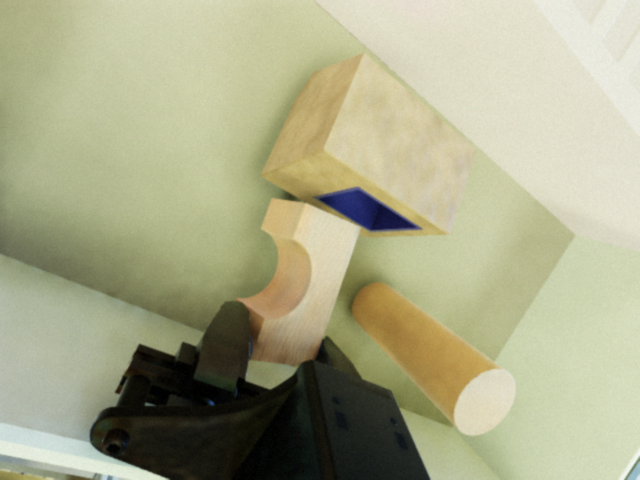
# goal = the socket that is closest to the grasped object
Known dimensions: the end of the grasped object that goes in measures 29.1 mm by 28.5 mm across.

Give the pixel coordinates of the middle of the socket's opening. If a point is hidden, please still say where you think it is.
(365, 212)
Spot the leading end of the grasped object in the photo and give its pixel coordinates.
(315, 212)
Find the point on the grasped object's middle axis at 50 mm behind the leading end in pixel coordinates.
(276, 325)
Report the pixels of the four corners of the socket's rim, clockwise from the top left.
(317, 198), (359, 189), (417, 227), (370, 230)
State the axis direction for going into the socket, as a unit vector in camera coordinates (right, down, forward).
[0.36, -0.90, 0.23]
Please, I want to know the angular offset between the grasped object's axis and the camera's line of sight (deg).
84°
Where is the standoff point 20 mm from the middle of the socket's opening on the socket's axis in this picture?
(348, 255)
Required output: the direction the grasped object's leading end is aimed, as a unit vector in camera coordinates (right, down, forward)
[0.33, -0.94, 0.04]
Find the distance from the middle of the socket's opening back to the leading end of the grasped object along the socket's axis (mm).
7.6 mm
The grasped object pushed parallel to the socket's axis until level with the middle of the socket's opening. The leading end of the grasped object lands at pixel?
(322, 196)
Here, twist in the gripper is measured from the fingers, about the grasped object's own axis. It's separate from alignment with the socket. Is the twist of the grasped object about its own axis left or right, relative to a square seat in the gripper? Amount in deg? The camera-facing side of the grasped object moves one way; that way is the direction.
Right, 15°
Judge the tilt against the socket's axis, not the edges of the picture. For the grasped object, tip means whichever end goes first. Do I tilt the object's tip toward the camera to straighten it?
No.
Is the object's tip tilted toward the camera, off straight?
Yes.
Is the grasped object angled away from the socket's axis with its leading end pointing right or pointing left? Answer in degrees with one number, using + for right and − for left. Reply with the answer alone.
-3
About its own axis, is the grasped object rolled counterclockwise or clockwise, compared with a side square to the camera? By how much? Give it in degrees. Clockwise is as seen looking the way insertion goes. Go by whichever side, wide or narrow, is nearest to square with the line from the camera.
Clockwise, 32°
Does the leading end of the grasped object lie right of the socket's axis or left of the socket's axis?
Left
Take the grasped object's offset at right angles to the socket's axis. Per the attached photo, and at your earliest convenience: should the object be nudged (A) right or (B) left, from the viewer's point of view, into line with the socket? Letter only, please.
A
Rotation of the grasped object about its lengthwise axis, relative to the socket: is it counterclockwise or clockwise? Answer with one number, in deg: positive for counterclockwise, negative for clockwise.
-7
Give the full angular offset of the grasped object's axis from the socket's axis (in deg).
11°
